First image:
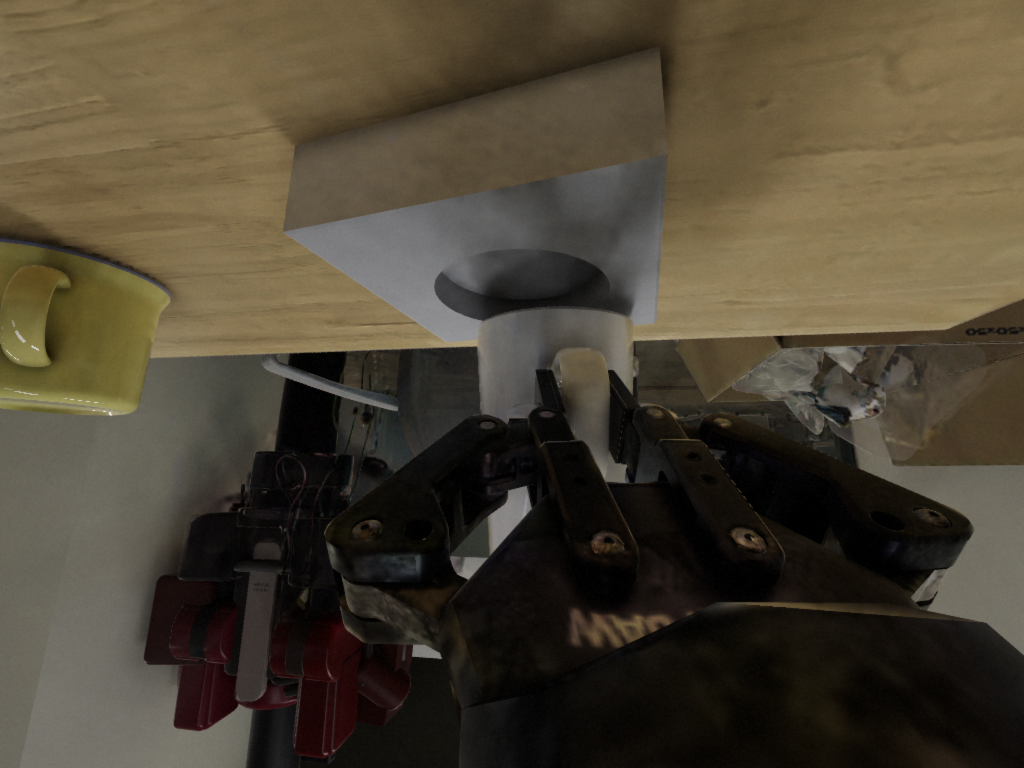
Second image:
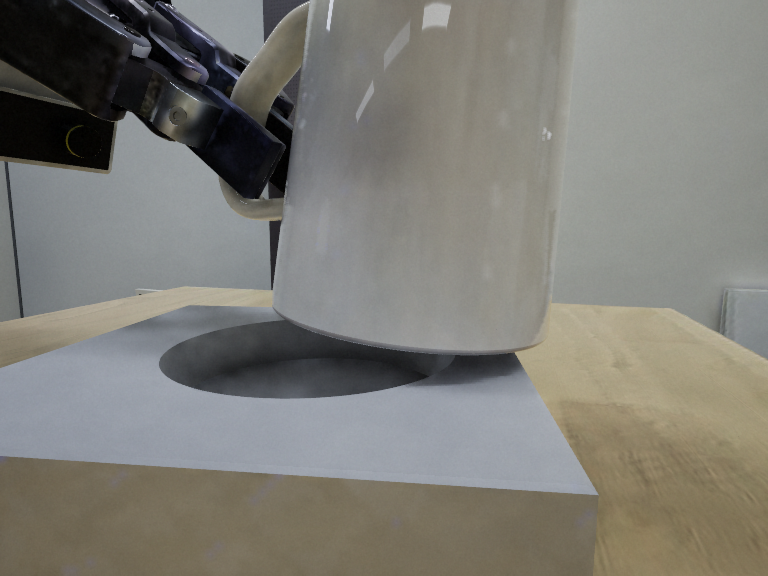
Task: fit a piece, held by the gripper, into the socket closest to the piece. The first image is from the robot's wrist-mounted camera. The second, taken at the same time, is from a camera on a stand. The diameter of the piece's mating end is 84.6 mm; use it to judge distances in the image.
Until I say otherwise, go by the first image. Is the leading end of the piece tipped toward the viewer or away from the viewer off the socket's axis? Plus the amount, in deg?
toward, 6 degrees
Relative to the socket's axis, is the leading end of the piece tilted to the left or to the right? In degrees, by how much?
left, 1 degree
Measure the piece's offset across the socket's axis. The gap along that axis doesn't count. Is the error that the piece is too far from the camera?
Yes
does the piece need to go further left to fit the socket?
yes
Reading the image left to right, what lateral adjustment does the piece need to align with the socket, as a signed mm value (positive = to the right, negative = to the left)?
-16.5 mm
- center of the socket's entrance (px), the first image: (521, 294)
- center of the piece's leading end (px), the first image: (553, 328)
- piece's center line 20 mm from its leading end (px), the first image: (554, 364)
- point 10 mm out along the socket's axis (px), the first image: (521, 313)
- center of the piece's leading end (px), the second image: (407, 314)
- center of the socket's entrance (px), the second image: (313, 346)
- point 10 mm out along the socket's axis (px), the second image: (313, 314)
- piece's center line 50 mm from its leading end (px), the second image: (426, 151)
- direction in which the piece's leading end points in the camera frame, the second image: [-0.10, 0.98, 0.16]
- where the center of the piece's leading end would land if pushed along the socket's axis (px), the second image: (407, 341)
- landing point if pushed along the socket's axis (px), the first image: (553, 313)
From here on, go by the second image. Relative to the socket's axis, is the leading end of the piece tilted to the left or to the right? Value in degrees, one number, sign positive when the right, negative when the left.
-6
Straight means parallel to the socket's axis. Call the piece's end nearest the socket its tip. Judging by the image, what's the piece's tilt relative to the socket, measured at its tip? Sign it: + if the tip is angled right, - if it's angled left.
-6°
